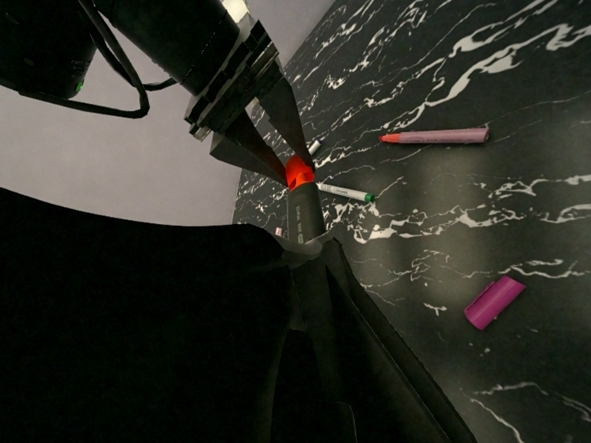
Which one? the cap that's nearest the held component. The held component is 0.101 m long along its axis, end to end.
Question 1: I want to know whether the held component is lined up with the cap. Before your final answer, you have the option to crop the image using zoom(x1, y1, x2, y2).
zoom(250, 130, 350, 230)
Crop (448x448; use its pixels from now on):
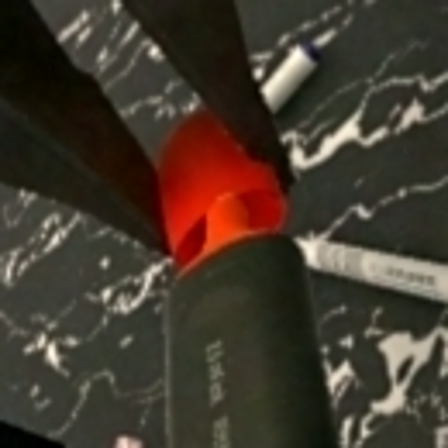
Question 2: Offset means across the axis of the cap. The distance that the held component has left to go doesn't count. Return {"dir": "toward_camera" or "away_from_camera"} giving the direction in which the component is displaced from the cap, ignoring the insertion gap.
{"dir": "toward_camera"}
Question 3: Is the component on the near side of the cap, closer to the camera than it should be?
Yes
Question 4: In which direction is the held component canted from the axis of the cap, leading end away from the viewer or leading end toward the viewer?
Away
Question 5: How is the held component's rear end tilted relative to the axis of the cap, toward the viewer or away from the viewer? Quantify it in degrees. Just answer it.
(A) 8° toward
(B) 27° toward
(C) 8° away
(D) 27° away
A
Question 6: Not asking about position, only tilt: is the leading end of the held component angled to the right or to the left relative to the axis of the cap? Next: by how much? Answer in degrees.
6° right
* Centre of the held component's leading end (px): [225, 195]
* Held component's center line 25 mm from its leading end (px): [233, 276]
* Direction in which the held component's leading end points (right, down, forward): [-0.04, -0.75, 0.66]
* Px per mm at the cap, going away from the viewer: 3.5
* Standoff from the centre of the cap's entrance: 1.2 mm
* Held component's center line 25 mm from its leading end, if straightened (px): [252, 286]
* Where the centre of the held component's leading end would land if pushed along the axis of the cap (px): [223, 191]
